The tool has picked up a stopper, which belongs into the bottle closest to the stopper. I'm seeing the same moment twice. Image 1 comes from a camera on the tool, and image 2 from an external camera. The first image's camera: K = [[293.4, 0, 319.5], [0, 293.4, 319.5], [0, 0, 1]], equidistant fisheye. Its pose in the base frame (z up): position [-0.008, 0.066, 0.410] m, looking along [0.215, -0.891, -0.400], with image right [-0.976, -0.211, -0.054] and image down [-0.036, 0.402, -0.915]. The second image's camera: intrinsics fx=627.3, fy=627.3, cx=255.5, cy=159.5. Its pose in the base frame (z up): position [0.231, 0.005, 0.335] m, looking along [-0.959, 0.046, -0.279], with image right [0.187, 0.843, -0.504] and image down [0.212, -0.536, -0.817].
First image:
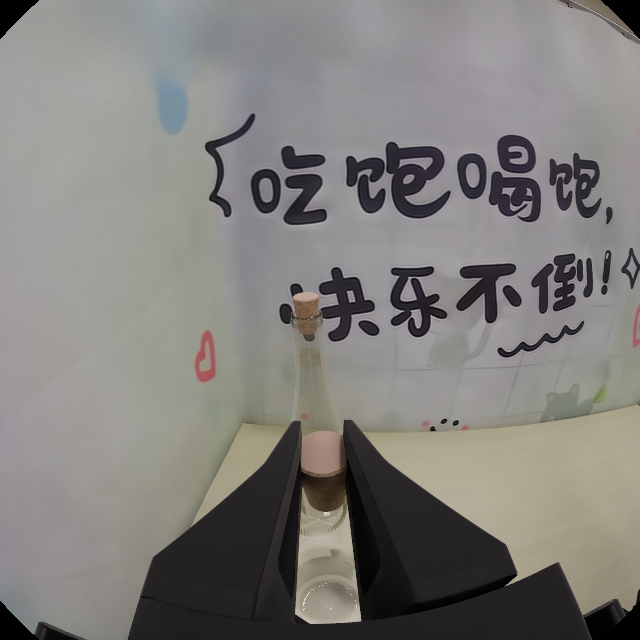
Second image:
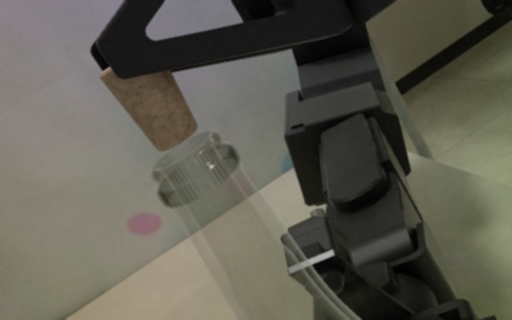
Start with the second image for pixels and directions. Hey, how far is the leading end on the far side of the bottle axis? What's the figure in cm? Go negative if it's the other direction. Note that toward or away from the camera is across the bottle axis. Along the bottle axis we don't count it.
0.7

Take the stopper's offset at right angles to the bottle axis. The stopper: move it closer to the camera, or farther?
Closer

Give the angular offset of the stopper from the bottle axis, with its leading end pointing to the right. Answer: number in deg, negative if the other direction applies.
-1
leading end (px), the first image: (326, 497)
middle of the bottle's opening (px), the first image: (312, 496)
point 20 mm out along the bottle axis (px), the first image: (308, 471)
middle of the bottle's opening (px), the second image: (182, 150)
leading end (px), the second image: (178, 139)
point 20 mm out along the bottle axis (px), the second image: (150, 101)
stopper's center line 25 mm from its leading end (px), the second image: (140, 78)
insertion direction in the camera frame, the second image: [0.50, 0.82, 0.28]
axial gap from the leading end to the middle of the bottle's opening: 0.3 cm
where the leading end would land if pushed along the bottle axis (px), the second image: (182, 145)
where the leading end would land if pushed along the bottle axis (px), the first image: (326, 499)

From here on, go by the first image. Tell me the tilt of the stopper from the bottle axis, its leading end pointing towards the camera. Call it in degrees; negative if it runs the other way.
-1

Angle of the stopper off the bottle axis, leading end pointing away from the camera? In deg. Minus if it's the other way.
1

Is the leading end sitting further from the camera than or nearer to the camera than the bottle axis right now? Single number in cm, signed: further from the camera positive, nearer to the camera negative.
-0.3
